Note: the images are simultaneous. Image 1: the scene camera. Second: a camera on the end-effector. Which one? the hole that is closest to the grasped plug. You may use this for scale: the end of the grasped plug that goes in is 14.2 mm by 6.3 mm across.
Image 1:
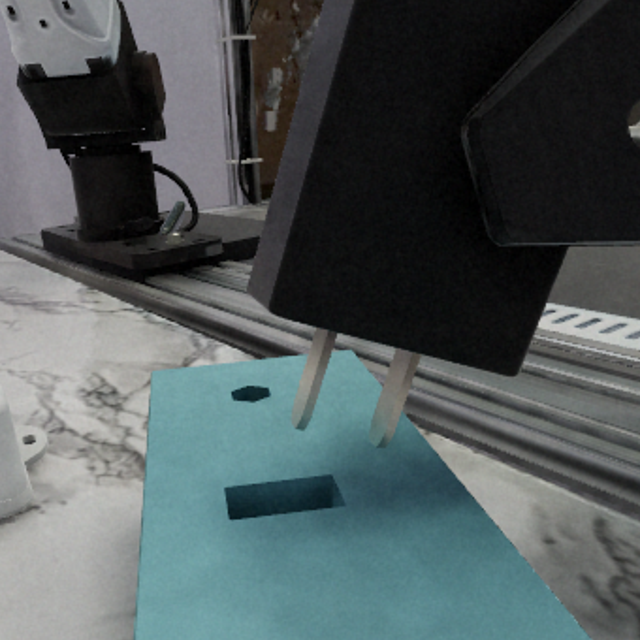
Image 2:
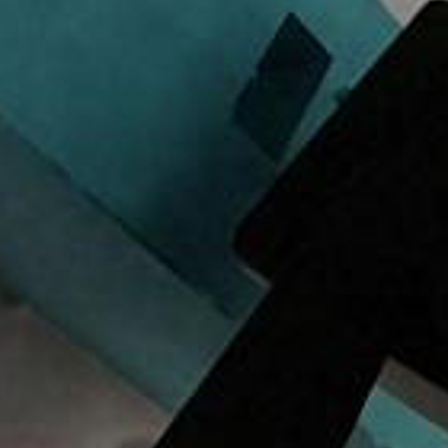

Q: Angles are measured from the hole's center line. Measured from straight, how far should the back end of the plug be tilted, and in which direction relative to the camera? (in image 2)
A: 10°, away from the camera

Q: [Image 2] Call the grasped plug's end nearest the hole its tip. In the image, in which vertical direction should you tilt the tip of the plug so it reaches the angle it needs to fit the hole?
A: Down

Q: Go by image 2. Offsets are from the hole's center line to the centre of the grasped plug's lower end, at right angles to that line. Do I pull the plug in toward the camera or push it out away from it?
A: Push it out away from the camera, 5.2 mm.

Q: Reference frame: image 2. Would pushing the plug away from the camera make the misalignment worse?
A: No

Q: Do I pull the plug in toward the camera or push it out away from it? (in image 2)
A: Push it out away from the camera, 5.2 mm.

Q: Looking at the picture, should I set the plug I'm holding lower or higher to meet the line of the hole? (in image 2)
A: higher

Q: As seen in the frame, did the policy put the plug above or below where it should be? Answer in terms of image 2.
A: Below

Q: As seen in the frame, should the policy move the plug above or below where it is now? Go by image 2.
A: Above
